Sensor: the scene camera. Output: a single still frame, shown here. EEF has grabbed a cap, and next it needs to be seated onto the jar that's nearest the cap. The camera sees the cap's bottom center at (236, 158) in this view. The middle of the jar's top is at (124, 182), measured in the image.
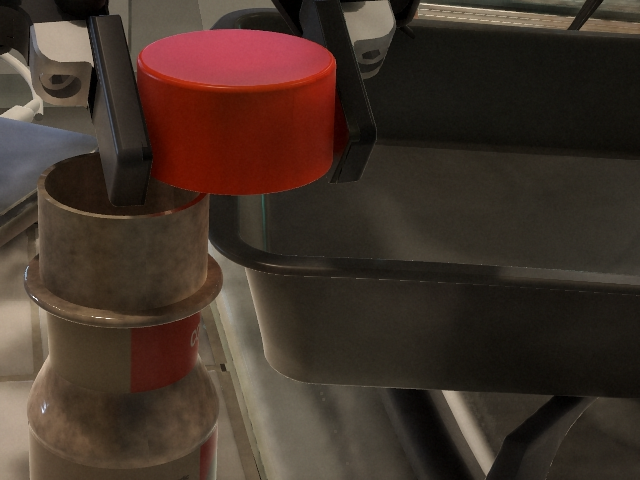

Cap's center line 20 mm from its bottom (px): (236, 71)
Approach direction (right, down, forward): [-0.06, 0.90, 0.43]
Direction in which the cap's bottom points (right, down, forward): [-0.03, 0.91, 0.41]
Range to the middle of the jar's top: 32.7 cm
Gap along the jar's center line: 6.1 mm
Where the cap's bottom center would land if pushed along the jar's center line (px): (235, 184)
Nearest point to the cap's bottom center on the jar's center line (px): (124, 157)
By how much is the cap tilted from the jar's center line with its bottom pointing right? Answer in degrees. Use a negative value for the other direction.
1
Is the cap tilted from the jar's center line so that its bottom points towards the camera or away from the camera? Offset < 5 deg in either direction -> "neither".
neither
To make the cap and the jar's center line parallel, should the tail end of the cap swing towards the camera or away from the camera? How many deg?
Towards, 1 deg
